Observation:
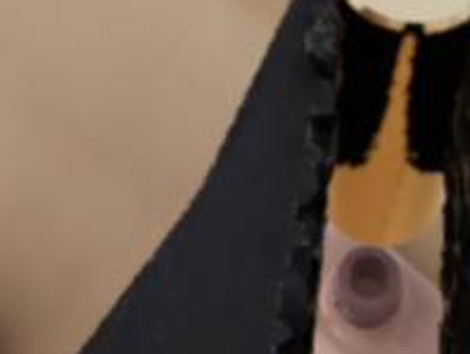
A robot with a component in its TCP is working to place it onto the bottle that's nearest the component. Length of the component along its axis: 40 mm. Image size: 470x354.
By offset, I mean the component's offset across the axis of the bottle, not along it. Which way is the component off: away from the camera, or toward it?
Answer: away
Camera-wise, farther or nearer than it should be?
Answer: Farther
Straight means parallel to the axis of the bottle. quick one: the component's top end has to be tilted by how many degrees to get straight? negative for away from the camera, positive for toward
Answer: +5°
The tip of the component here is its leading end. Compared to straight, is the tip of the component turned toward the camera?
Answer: Yes
